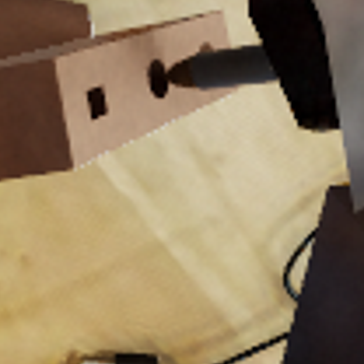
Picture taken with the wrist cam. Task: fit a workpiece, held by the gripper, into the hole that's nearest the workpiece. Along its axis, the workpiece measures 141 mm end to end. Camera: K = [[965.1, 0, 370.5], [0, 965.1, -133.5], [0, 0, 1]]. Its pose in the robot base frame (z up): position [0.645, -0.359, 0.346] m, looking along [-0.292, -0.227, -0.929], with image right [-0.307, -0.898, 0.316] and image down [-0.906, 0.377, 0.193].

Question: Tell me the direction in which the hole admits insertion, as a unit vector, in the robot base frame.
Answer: [0.00, 0.85, -0.52]

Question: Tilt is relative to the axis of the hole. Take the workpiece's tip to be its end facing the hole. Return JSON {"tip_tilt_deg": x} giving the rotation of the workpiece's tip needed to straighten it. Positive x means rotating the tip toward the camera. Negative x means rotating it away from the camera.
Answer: {"tip_tilt_deg": 14}

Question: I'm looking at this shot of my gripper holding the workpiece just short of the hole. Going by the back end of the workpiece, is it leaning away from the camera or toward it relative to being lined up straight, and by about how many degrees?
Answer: Toward the camera, 14°

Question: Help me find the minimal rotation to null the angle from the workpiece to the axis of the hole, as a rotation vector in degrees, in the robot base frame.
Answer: [13, -3, -4]

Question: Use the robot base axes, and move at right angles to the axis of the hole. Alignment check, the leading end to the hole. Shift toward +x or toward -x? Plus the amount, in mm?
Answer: 1 mm +x

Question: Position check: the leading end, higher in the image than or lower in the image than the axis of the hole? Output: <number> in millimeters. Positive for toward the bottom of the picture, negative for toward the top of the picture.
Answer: 0

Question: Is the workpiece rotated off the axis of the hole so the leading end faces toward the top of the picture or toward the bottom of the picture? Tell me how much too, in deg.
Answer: 2° up
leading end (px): [168, 75]
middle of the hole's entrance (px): [158, 79]
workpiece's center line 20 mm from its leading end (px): [223, 68]
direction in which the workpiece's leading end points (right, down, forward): [-0.83, 0.21, 0.52]
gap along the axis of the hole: 1 mm
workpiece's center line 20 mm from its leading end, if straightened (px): [233, 63]
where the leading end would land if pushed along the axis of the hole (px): [165, 76]
